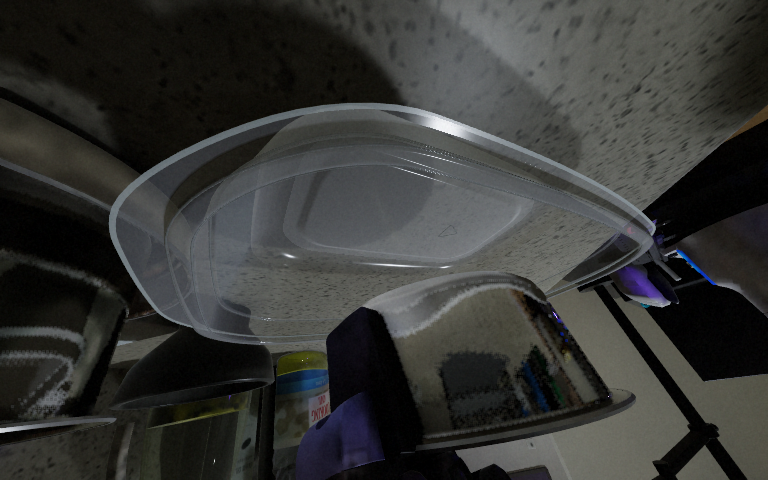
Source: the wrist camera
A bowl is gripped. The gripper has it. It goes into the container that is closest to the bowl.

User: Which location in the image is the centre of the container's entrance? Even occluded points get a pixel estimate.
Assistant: [445, 299]
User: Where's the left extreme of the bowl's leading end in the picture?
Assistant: [348, 333]
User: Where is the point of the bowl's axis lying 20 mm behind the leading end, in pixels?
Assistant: [443, 355]
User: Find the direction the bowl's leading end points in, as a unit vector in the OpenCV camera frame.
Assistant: [-0.17, -0.81, 0.56]
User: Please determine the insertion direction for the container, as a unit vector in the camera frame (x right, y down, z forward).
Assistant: [-0.19, -0.83, 0.53]
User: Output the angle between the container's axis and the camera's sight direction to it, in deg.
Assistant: 75
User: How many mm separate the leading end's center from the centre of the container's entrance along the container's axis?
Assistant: 6.4 mm
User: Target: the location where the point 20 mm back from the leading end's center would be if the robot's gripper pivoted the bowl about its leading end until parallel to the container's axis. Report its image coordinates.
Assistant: [443, 355]
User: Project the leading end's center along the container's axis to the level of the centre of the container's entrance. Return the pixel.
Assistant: [427, 299]
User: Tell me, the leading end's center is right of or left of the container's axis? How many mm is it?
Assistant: 9.2 mm left
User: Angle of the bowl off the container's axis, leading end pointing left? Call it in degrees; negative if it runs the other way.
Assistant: -1
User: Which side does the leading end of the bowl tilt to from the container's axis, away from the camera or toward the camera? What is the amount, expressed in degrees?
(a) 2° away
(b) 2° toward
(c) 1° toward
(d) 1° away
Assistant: a
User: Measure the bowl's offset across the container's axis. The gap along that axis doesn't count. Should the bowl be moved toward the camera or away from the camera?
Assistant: away from the camera
